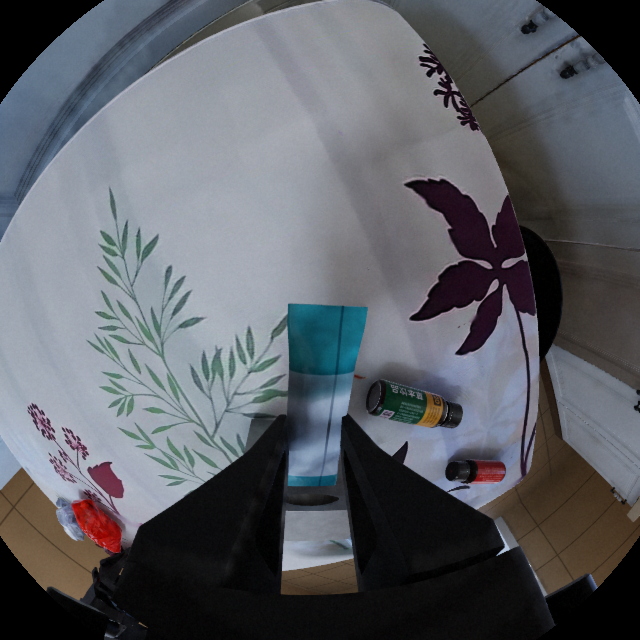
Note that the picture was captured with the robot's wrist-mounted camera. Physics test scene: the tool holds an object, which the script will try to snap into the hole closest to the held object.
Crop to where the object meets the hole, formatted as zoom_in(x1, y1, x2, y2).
zoom_in(160, 300, 420, 560)
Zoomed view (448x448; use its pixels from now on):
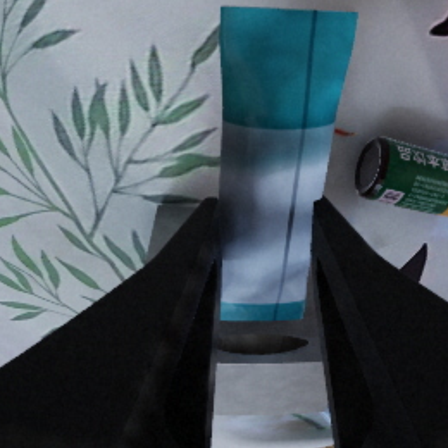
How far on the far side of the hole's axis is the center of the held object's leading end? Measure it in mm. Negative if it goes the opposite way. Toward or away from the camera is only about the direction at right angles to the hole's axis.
2.9
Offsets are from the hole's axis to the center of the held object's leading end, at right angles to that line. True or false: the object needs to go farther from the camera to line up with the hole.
False
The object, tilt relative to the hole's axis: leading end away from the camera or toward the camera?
away
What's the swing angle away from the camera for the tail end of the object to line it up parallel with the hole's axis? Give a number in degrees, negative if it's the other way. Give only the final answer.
5
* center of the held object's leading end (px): (258, 319)
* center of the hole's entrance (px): (257, 344)
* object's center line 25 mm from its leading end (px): (264, 267)
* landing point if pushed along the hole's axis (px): (256, 336)
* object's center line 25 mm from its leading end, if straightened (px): (264, 261)
